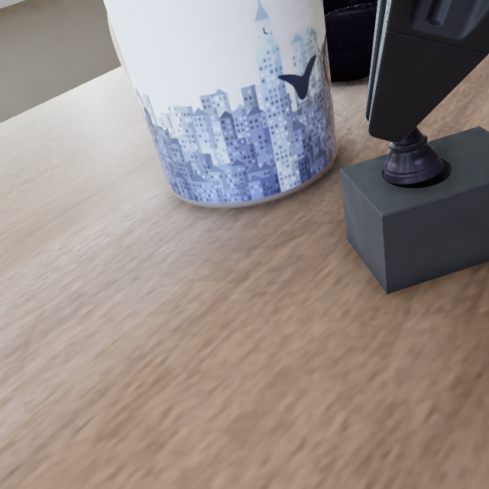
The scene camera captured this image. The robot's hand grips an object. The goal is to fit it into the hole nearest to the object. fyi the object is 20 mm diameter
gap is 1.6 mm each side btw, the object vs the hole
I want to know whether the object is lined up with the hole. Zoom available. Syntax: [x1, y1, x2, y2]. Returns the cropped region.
[339, 80, 489, 230]
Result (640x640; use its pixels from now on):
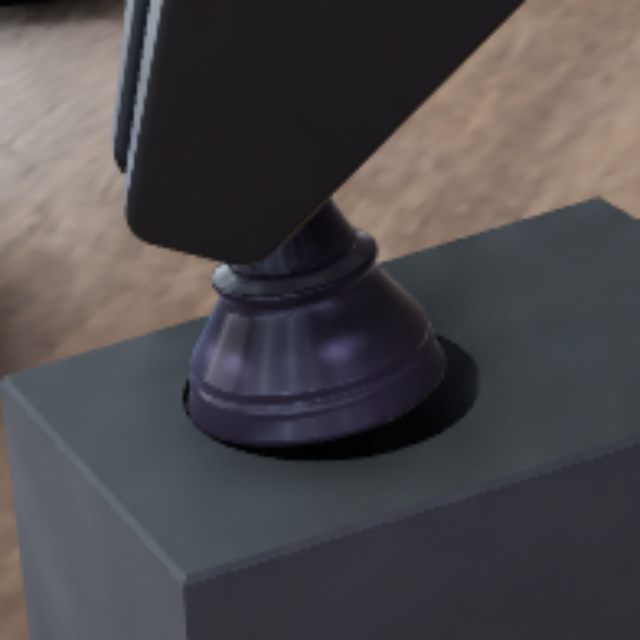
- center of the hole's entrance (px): (329, 386)
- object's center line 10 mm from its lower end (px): (295, 274)
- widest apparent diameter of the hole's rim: 298 px
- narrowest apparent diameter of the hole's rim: 142 px
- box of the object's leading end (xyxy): [189, 329, 446, 448]
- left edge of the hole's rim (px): (183, 395)
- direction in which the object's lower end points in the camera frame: [0.31, 0.82, 0.48]
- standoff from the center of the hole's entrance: 1.3 mm
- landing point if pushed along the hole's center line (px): (315, 401)

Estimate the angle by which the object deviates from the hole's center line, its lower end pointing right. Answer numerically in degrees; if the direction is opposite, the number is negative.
7

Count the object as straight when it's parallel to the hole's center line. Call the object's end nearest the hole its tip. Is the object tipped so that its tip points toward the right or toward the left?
Its tip points toward the right.

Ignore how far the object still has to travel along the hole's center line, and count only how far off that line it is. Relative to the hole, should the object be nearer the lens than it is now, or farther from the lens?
Farther

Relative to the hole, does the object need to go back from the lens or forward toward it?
Back from the lens, 2.2 mm.

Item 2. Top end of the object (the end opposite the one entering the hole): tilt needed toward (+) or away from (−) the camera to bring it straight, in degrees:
3°

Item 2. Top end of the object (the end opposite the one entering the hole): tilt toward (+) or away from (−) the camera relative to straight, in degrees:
-3°
